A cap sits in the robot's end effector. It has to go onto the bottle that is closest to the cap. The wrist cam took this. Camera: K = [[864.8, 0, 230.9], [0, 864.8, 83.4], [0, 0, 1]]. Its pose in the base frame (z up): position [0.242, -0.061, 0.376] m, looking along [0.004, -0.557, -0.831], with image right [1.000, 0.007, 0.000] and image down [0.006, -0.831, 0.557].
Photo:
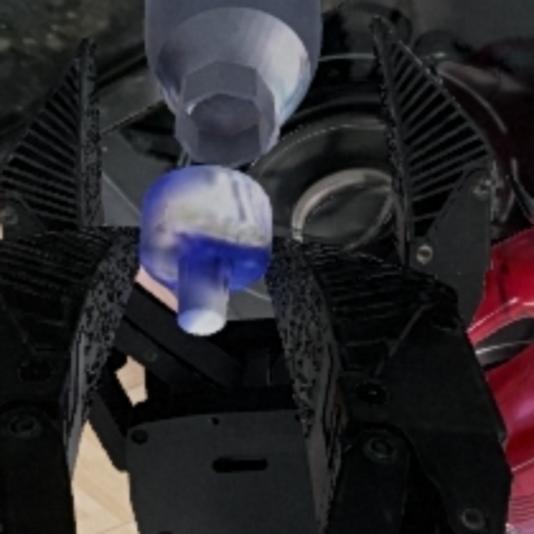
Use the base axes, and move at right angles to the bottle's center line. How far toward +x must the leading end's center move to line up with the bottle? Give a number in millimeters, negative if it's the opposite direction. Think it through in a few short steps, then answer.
Move to the right ≈ 3.8 mm, along [1.00, -0.02, 0.00]
Move away from the viewer ≈ -11.5 mm, along [-0.02, -1.00, 0.00]
x: 3.8 × 1.0 + -11.5 × -0.02 = 4.0 mm
Answer: 4.0
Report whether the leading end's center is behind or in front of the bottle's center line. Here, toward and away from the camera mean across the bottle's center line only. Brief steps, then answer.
Leading end at (206, 207), bottle at (224, 130)
Gap along the axis ≈ 15.0 mm
Pushed straight on, it lands at (208, 166)
Its miss has a component of 36.9 px away from the viewer
Scale that way ≈ 3.22 px/mm
Offset = 36.9 / 3.22 = 11.5 mm
Answer: Behind
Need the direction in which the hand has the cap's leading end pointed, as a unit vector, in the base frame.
[0.02, 0.14, -0.99]
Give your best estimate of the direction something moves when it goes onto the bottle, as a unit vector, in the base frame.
[0.00, 0.00, -1.00]
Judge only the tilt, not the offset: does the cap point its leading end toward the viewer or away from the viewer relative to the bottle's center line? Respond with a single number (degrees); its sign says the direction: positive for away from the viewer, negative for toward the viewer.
-8
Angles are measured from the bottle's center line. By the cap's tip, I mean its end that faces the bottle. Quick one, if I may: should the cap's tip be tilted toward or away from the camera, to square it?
Away
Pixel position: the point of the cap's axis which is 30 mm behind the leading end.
(201, 318)
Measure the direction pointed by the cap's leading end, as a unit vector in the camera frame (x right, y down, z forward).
[0.02, -0.66, 0.75]
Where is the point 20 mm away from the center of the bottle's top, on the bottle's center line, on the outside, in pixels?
(224, 184)
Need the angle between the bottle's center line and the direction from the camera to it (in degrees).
37°
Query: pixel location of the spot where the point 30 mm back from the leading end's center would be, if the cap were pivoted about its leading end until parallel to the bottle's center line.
(203, 306)
